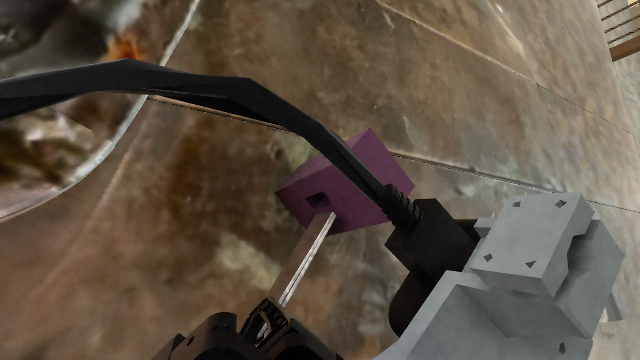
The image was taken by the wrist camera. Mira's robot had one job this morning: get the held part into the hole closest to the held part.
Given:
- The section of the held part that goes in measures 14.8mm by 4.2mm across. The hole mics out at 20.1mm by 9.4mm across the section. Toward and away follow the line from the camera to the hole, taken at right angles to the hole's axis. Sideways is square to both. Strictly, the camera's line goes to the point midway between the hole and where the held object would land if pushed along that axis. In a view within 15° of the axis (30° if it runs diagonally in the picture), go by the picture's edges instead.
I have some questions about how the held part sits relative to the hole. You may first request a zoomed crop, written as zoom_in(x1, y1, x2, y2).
zoom_in(260, 170, 390, 300)
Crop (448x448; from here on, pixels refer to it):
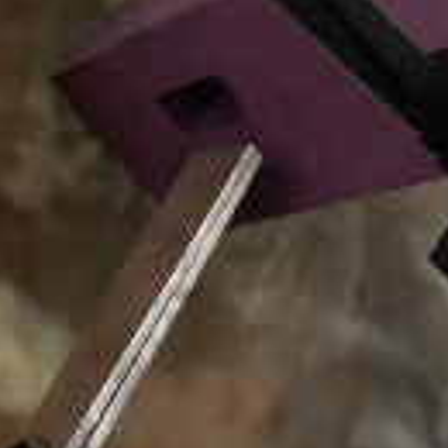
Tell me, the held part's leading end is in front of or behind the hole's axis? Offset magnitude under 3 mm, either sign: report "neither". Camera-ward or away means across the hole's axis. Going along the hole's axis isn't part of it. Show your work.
Leading end at [228, 153], hole at [201, 106]
Gap along the axis ≈ 6.8 mm
Pushed straight in, it lands at [249, 127]
Its miss has a component of 14.4 px toward the viewer
Scale that way ≈ 3.14 px/mm
Offset = 14.4 / 3.14 = 4.6 mm
So: In front
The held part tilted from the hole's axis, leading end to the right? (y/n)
No
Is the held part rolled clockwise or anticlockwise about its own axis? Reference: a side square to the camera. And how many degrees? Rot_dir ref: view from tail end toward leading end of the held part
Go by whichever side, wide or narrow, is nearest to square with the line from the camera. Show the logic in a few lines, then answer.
Across its leading end, its midline runs from [221, 145] to [235, 161]
Square to the camera, that would run from [218, 147] to [238, 159]
So it's rolled about 33° clockwise
So: 33° clockwise
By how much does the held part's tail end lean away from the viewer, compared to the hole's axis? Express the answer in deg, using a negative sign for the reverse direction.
1
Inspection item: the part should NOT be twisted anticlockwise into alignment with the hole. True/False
False
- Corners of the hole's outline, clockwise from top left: [154, 98], [216, 73], [250, 114], [186, 136]
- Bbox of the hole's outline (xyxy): [154, 73, 250, 136]
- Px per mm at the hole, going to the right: 5.7
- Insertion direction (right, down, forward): [0.54, -0.61, 0.58]
